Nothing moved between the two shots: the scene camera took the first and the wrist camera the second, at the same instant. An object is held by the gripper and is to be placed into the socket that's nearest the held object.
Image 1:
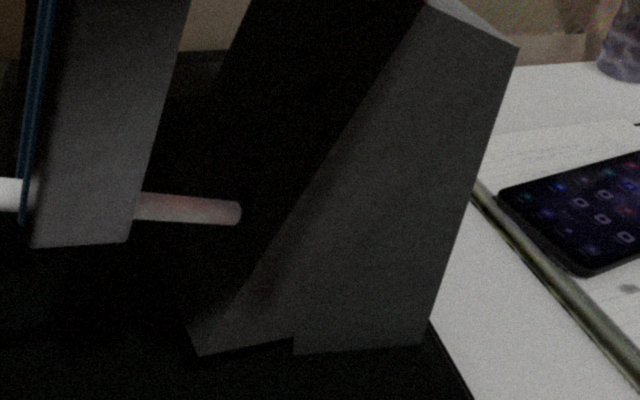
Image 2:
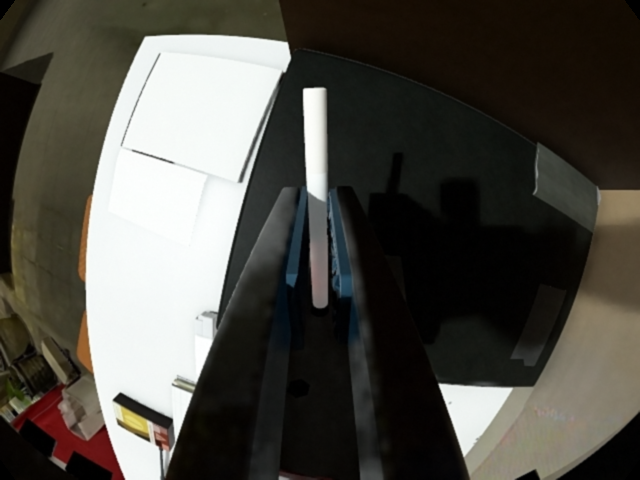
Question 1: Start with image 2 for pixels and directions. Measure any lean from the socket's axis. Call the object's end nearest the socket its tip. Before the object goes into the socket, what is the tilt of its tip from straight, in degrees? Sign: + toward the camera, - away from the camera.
-5°
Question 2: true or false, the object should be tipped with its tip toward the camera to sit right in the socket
true
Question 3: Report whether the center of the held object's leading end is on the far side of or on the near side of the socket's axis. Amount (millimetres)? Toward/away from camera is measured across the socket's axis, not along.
far side, 2.2 mm
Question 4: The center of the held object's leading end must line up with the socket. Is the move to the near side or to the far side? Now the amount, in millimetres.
near side, 2.2 mm
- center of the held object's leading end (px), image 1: [235, 213]
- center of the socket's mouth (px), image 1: [244, 207]
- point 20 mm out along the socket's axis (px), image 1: [180, 207]
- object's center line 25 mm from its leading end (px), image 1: [153, 206]
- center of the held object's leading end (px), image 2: [320, 303]
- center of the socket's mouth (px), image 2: [319, 310]
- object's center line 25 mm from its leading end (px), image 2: [319, 260]
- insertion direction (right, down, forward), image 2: [0.01, 0.87, 0.50]
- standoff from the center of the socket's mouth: 2.3 mm
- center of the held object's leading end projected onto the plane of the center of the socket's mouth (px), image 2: [320, 306]
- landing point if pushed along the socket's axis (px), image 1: [241, 213]
